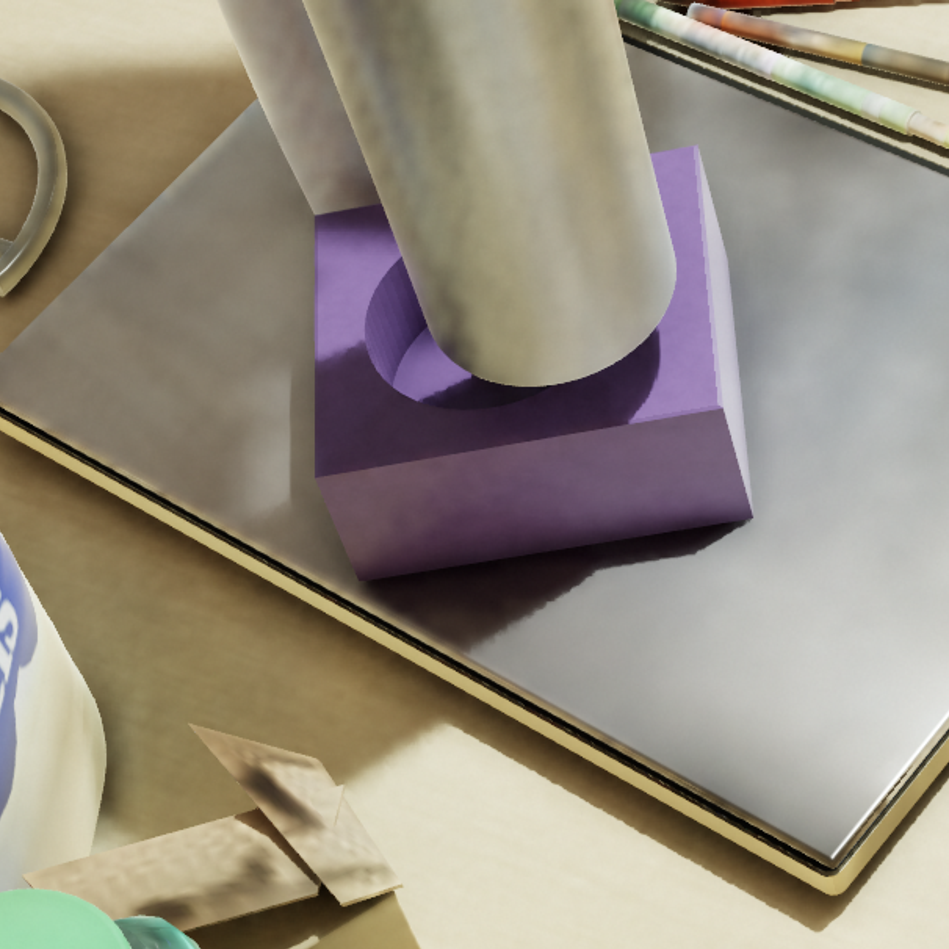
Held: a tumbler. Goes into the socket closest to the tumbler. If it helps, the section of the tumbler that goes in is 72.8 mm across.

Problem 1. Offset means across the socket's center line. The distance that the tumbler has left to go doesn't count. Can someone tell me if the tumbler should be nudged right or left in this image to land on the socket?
It should be nudged left.
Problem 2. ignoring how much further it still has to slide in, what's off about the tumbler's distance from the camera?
it's too close
